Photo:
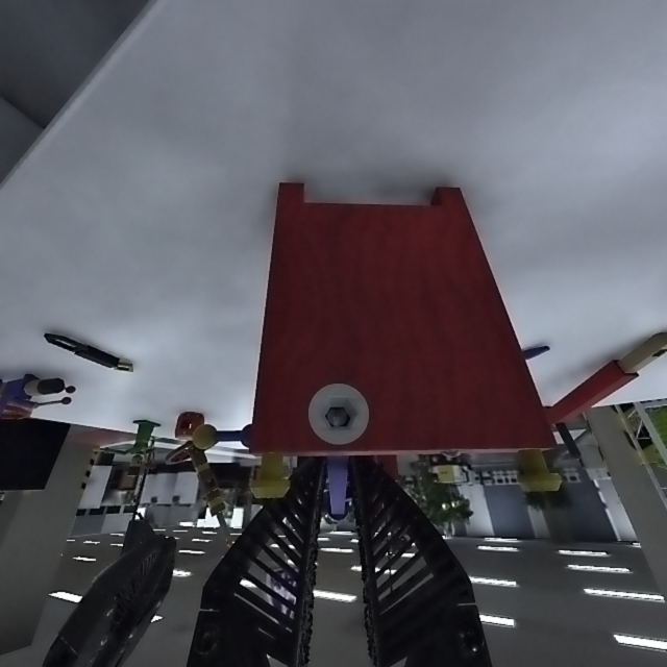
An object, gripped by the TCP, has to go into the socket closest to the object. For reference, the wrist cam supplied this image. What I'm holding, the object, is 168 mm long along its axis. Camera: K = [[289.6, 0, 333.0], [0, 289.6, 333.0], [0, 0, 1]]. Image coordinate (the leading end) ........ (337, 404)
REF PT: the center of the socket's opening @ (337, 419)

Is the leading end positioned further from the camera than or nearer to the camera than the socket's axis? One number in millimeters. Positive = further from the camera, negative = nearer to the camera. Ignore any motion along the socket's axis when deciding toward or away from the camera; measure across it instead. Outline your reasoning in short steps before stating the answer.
Leading end at (337, 404), socket at (337, 419)
Gap along the axis ≈ 1.4 mm
Pushed straight in, it lands at (337, 402)
Its miss has a component of 16.7 px further from the camera
Scale that way ≈ 3.63 px/mm
Offset = 16.7 / 3.63 = 4.6 mm
Answer: 4.6
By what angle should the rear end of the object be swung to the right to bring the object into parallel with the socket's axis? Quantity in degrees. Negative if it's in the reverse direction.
-6
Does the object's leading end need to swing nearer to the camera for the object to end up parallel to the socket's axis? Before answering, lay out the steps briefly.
Leading end at (337, 404)
50 mm back along its center line: (337, 461)
If it were straight, that would be at (330, 437)
The difference has a component of 22.5 px nearer to the camera
At about 2.51 px/mm, that's 22.5 / 2.51 = 9.0 mm
Its rear end leans asin(9.0 / 50) = 10° that way, so its leading end points further from the camera
Answer: Yes
